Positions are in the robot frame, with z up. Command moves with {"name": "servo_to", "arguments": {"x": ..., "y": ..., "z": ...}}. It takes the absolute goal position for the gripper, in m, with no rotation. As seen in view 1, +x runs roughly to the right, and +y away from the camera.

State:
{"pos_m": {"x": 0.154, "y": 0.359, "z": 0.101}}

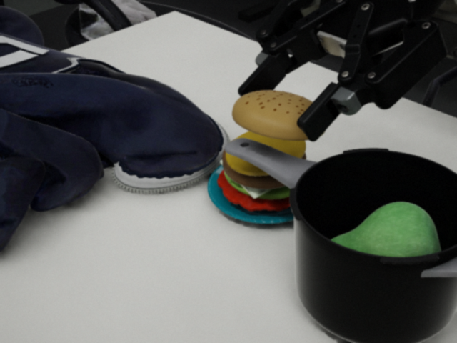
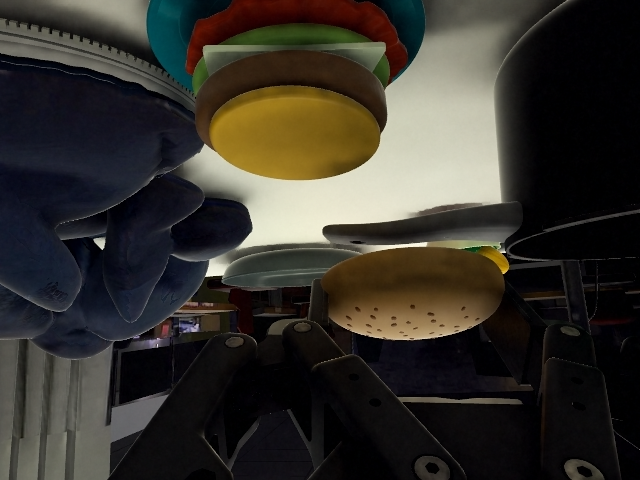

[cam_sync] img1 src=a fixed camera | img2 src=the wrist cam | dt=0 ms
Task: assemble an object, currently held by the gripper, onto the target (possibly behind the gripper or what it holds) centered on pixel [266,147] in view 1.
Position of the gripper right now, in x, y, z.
{"x": 0.154, "y": 0.359, "z": 0.101}
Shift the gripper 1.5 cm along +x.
{"name": "servo_to", "arguments": {"x": 0.169, "y": 0.359, "z": 0.101}}
